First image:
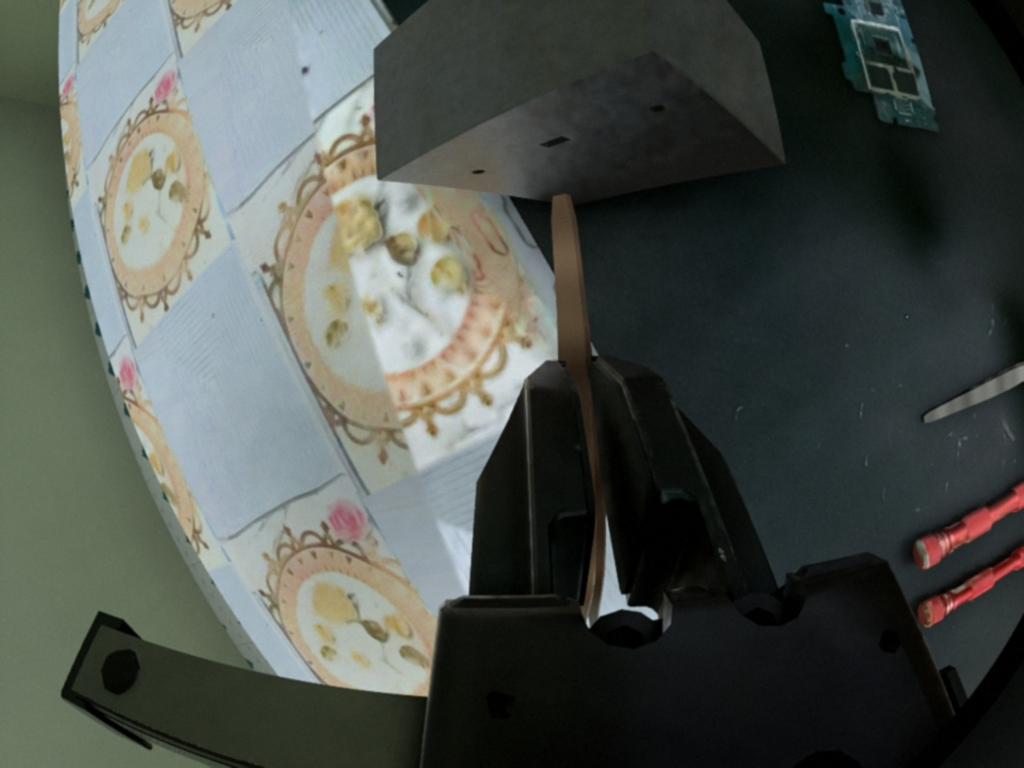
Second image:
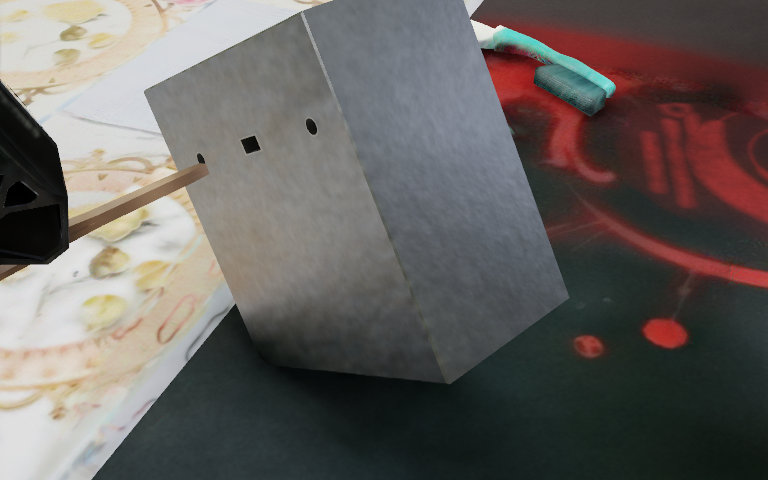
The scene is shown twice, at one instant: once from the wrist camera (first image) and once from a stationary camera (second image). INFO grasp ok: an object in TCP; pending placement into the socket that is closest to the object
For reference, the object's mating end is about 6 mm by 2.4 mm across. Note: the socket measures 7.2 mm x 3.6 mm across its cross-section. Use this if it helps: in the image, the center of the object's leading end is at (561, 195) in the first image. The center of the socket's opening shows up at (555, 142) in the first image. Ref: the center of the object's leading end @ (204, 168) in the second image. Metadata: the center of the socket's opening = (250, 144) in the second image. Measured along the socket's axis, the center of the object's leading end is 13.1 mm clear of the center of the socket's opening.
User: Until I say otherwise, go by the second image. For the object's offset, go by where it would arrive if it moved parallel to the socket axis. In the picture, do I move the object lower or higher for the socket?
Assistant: Move it higher in the picture.
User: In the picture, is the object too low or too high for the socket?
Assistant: It's too low in the picture.
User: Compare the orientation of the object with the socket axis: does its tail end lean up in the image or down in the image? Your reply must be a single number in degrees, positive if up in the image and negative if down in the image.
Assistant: -1
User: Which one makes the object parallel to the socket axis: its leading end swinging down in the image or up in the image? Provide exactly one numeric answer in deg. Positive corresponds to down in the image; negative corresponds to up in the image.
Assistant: +1
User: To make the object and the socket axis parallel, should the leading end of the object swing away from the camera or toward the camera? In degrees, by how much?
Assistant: 1 degree away
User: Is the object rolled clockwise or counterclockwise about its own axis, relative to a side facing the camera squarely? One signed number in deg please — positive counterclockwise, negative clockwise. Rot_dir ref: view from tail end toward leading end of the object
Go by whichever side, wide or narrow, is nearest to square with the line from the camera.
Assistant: -14
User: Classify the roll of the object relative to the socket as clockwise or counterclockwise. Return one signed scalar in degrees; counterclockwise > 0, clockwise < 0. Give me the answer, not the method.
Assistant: -10
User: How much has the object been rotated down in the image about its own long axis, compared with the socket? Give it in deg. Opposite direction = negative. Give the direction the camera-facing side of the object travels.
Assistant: +10
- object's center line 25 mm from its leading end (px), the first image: (571, 303)
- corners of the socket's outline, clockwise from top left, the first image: (538, 144), (561, 136), (571, 139), (548, 147)
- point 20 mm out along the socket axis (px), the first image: (563, 224)
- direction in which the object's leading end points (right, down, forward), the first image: [-0.09, -0.98, -0.17]
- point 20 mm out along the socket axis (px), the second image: (177, 176)
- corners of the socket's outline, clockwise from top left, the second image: (240, 139), (254, 135), (260, 149), (246, 154)
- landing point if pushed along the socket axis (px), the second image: (250, 148)
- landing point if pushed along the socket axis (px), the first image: (555, 143)
